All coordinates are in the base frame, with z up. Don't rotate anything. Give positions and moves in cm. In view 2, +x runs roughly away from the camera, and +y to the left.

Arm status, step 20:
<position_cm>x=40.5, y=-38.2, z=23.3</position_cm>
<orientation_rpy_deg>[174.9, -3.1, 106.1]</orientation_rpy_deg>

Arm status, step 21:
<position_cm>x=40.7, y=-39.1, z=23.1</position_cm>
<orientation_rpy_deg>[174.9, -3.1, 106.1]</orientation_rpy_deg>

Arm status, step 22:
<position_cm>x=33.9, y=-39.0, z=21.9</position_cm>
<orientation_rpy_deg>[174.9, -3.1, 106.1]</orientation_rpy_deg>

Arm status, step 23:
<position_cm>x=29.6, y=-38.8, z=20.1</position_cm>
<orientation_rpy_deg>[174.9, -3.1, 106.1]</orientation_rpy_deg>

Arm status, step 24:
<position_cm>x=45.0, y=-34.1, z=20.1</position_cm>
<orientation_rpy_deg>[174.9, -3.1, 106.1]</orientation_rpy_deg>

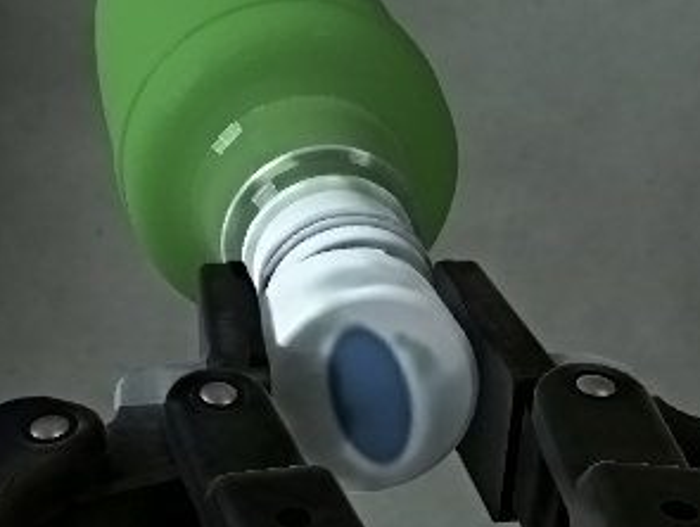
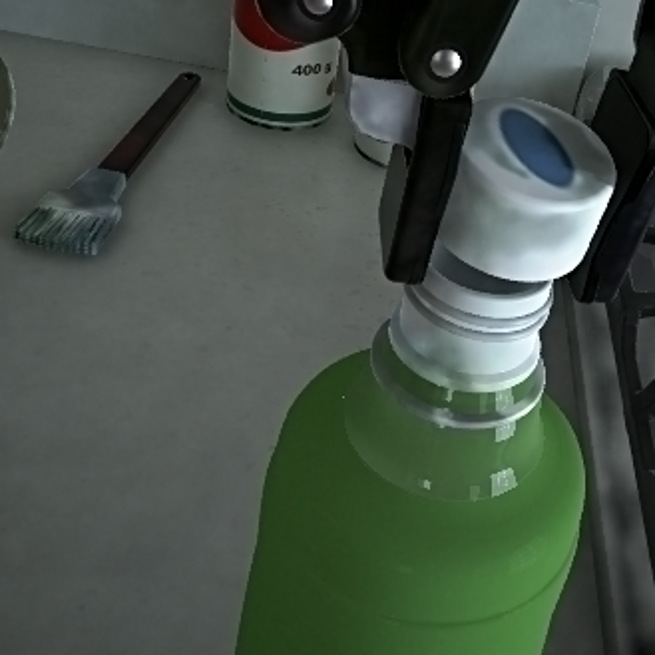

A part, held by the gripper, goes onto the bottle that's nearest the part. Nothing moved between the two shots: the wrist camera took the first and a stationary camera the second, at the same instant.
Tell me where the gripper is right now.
x=45.0, y=-34.1, z=20.1

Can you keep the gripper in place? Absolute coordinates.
x=45.0, y=-34.1, z=20.1

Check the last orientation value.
[174.9, -3.1, 106.1]
